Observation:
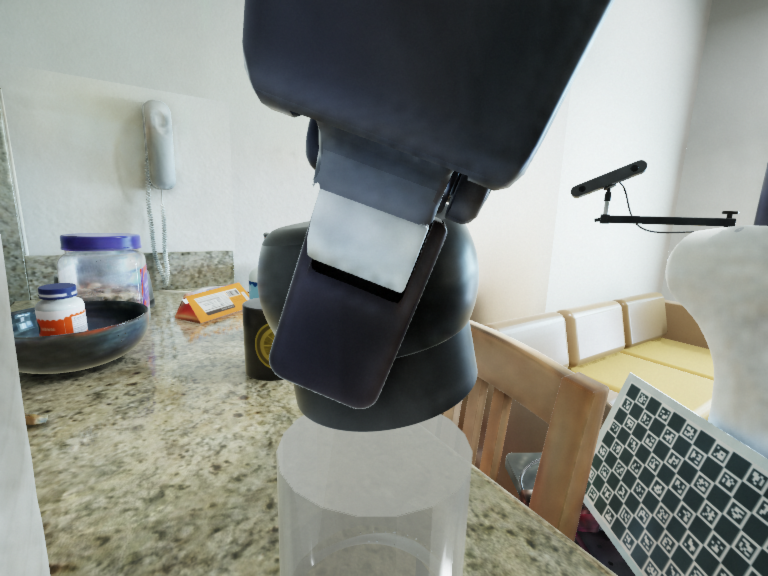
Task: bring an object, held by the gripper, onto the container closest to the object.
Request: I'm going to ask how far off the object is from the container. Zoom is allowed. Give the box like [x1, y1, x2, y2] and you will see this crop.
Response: [90, 146, 520, 576]
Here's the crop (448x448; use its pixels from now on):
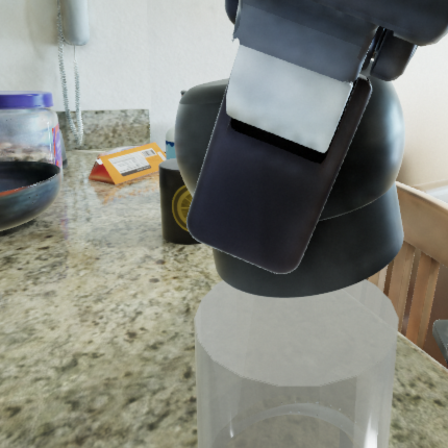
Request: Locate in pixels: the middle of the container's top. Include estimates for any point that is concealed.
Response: (297, 308)
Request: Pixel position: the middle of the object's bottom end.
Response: (308, 240)
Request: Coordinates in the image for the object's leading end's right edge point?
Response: (401, 227)
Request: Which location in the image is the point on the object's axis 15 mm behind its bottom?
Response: (299, 186)
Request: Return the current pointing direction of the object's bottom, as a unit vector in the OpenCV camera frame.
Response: [0.15, 0.96, 0.24]
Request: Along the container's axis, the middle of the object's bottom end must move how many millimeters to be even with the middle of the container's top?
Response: 6.6 mm
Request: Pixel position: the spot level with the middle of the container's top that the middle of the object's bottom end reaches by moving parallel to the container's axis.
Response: (307, 264)
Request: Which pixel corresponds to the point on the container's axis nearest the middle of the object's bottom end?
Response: (298, 279)
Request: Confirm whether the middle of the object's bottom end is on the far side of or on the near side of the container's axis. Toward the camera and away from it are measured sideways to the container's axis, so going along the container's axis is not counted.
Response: Far side
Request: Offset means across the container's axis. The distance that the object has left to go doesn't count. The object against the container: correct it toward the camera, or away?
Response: toward the camera
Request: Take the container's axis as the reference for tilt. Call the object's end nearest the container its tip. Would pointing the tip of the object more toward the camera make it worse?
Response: No
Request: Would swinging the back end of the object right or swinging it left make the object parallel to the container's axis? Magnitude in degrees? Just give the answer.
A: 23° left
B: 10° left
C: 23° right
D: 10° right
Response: D
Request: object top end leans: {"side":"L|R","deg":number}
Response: {"side":"L","deg":10}
